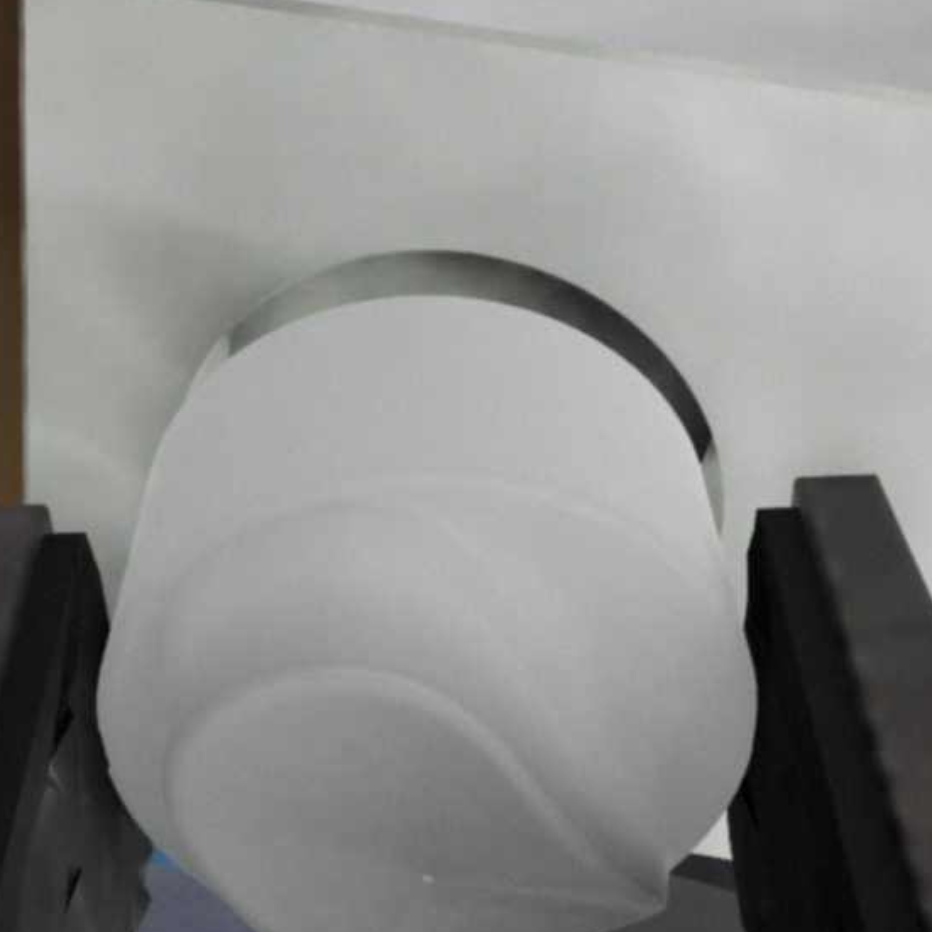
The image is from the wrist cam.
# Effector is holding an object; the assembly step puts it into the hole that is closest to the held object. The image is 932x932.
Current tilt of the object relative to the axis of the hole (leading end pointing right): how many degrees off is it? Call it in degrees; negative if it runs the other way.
-9
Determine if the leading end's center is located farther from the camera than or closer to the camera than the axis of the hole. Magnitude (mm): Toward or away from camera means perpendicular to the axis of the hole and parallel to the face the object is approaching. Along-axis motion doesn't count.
closer, 5.1 mm
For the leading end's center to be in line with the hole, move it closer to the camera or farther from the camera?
farther
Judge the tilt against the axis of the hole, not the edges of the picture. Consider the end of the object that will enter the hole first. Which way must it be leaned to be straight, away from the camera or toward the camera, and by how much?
Away from the camera, 3°
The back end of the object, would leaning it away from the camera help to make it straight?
No
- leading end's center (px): (425, 535)
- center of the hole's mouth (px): (443, 501)
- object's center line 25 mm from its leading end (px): (427, 890)
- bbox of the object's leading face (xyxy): [144, 295, 705, 734]
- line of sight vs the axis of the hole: 34 deg
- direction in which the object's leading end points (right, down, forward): [0.00, -0.58, 0.82]
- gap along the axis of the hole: 11.3 mm
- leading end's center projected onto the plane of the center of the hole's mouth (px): (449, 432)
